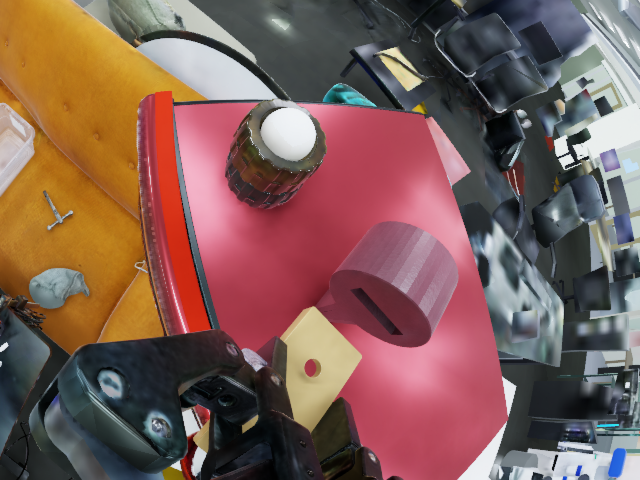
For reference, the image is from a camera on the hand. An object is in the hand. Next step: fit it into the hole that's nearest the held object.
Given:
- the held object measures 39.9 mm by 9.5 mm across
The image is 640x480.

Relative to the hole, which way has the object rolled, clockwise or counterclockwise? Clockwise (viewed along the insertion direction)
counterclockwise
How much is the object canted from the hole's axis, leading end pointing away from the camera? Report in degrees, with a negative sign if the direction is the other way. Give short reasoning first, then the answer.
If it were straight, the object would be seen about 71° from end-on
It's seen about 64° from end-on
Its tail end leans 71 - 64 = 7° closer to the camera, so its leading end points farther from the camera
=> 7
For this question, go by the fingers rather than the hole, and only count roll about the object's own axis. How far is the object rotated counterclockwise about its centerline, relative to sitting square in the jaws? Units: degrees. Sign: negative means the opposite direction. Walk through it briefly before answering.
Across its leading end, its midline runs from [309, 306] to [357, 356]
Square in the fingers, that would run from [308, 306] to [358, 356]
So it's rolled about 1° clockwise
=> -1
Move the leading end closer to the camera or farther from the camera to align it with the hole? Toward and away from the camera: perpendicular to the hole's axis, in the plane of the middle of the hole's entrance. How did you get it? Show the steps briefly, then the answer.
Leading end at [334, 332], hole at [377, 312]
Gap along the axis ≈ 28.0 mm
Pushed straight in, it lands at [362, 294]
Its miss has a component of 6.6 px closer to the camera
Scale that way ≈ 0.78 px/mm
Offset = 6.6 / 0.78 = 8.5 mm
=> farther
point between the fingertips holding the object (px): [297, 383]
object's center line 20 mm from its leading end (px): [313, 361]
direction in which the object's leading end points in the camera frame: [0.55, -0.58, 0.61]
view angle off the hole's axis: 64°
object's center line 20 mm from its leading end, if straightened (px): [311, 362]
